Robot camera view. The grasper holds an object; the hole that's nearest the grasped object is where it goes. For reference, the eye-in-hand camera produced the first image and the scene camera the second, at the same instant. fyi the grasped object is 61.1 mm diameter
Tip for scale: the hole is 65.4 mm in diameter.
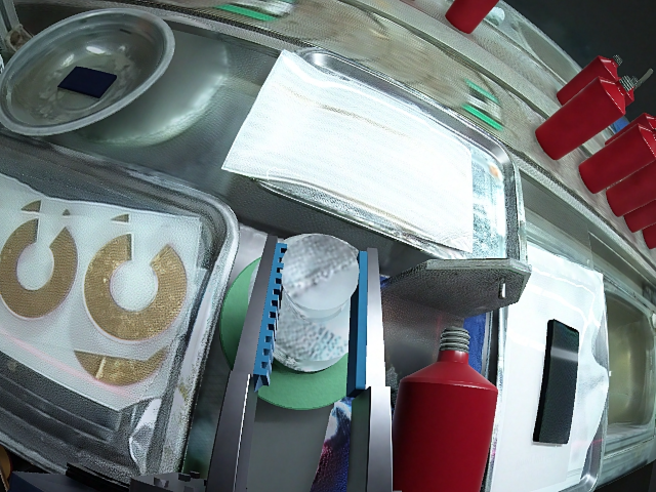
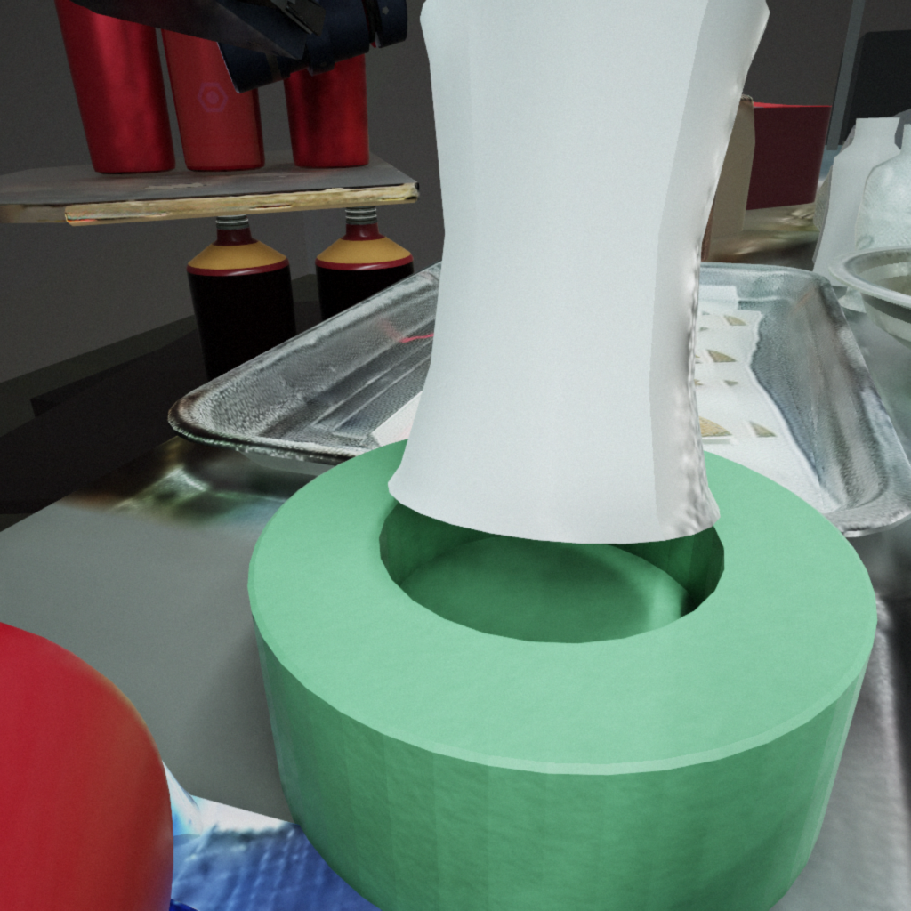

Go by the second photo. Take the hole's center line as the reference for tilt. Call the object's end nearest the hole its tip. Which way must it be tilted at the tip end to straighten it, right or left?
right
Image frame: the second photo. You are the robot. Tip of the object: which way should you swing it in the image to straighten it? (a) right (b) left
a
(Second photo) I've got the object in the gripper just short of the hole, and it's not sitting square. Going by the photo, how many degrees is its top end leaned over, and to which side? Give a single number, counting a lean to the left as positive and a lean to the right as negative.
-2°
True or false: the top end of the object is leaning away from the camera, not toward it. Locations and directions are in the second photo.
True
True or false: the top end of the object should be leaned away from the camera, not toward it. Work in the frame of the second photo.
False
